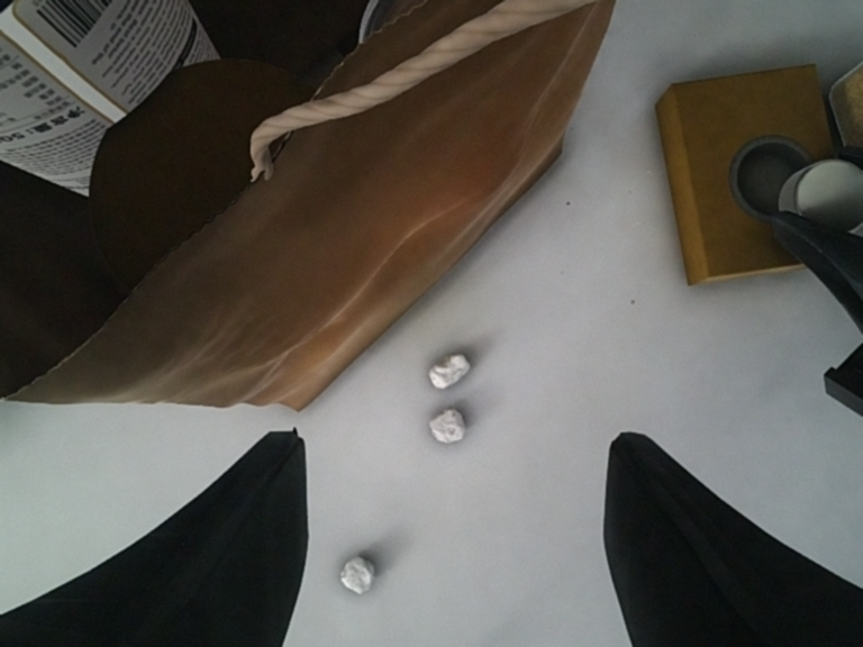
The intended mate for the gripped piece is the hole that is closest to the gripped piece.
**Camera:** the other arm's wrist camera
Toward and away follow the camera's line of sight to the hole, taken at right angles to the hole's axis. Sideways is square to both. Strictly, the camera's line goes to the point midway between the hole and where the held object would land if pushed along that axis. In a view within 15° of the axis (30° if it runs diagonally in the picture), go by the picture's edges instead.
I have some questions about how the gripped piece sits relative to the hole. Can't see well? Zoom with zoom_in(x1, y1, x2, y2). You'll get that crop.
zoom_in(633, 100, 863, 330)
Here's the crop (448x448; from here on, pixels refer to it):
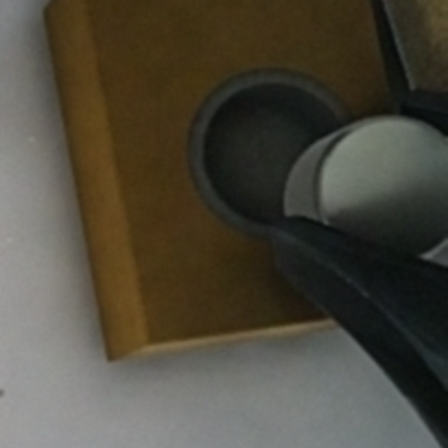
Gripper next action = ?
Tilt the gripped piece's tail end 2° toward the top of the picture and 3° further from the camera, pivoting on its leading end. Move the gripped piece 0.022 m toward the top of the picture and 0.008 m nearer to the camera. Then slide it straight in.
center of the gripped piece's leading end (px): (359, 203)
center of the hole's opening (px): (276, 154)
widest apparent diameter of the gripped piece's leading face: 151 px
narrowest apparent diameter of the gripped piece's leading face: 146 px
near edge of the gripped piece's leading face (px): (293, 239)
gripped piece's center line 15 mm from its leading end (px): (389, 191)
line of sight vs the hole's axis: 31°
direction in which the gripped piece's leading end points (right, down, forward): [0.03, 0.04, 1.00]
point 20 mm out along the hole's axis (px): (314, 130)
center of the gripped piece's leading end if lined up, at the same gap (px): (289, 146)
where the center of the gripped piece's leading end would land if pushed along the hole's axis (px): (344, 210)
